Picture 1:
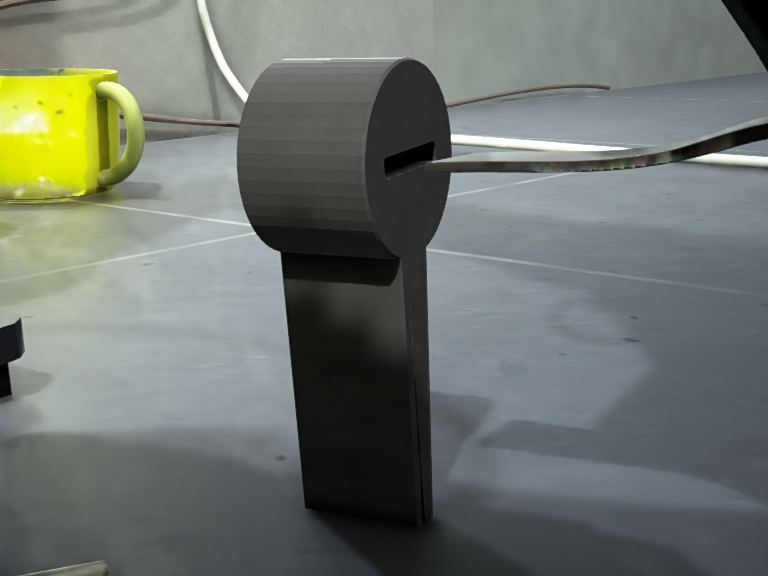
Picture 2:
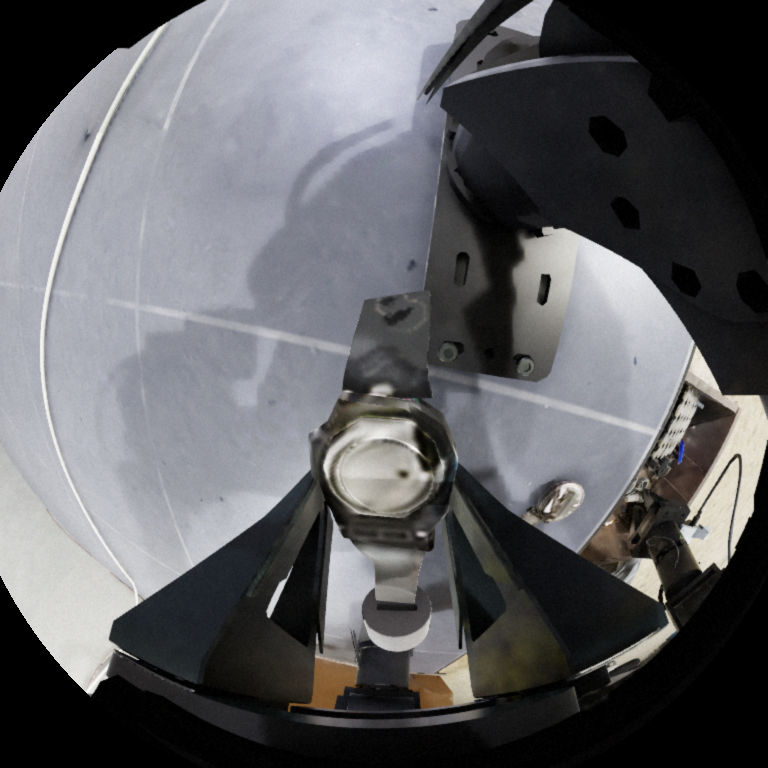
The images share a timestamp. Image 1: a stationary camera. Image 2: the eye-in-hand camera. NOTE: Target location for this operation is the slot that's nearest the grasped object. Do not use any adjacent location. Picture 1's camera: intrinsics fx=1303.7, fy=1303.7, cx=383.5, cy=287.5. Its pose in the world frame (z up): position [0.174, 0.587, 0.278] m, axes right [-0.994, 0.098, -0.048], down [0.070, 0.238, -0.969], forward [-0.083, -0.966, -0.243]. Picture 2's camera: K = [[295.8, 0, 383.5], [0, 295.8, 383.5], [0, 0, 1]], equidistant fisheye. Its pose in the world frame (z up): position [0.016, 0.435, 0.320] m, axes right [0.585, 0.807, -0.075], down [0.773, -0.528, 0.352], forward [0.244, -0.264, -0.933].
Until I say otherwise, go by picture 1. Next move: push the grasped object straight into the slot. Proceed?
No. Roll the grasped object 4.0° counterclockwise, as seen from its rear end. Then slide it straight in.
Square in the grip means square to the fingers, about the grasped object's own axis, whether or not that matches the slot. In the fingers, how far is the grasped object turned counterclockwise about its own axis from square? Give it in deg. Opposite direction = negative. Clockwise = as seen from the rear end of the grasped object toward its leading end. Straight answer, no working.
-8.8
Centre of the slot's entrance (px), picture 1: [411, 159]
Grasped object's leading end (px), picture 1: [447, 163]
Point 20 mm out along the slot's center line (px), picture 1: [509, 162]
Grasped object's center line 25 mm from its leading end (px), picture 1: [574, 165]
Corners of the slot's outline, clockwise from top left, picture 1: [383, 158], [435, 139], [436, 161], [385, 181]
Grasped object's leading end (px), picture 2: [395, 601]
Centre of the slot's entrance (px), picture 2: [396, 607]
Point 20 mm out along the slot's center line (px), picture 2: [395, 591]
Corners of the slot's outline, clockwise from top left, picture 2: [376, 603], [417, 604], [417, 610], [375, 610]
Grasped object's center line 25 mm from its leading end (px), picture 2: [393, 578]
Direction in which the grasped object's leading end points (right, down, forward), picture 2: [0.05, 0.93, 0.35]
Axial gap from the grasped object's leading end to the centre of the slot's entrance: 7.3 mm
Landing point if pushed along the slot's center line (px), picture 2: [395, 606]
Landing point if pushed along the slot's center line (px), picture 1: [412, 162]
